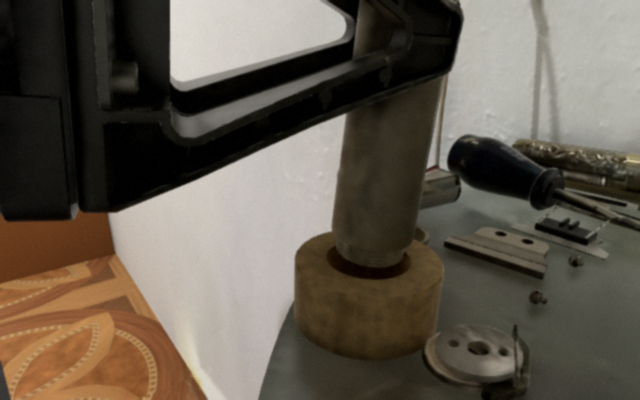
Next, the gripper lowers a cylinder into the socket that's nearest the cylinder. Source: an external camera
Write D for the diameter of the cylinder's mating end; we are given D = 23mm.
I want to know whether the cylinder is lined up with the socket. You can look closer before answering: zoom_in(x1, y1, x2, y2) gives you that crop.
zoom_in(210, 20, 530, 340)
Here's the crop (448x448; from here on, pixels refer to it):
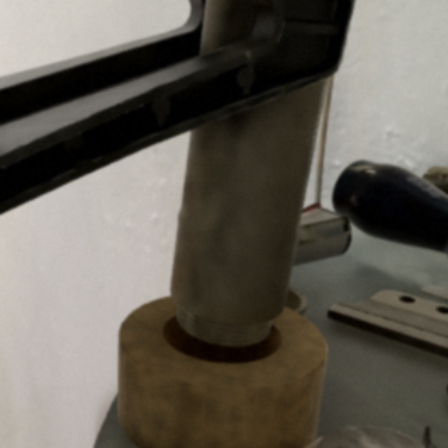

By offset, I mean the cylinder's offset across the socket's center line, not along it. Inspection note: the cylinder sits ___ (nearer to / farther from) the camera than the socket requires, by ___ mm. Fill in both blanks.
Farther from, 1.9 mm

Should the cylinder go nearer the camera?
Yes

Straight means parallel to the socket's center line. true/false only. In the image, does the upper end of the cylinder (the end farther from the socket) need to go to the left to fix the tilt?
true

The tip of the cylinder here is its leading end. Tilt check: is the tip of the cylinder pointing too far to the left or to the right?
left

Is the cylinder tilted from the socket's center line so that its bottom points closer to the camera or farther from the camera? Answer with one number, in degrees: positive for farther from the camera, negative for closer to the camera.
1

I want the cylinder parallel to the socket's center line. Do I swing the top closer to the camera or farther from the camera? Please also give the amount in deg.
1° farther

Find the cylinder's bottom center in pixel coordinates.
(222, 323)

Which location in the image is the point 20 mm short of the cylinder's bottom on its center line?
(237, 231)

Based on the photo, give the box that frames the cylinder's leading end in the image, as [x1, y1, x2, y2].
[175, 301, 269, 348]

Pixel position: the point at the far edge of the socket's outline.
(223, 308)

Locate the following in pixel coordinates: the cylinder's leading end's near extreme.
(220, 346)

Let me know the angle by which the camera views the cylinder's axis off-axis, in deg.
62

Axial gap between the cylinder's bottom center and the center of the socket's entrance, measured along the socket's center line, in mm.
1.3 mm

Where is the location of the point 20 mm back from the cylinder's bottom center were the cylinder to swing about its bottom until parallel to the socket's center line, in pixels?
(229, 230)

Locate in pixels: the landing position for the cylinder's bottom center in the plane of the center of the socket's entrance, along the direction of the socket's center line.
(222, 328)
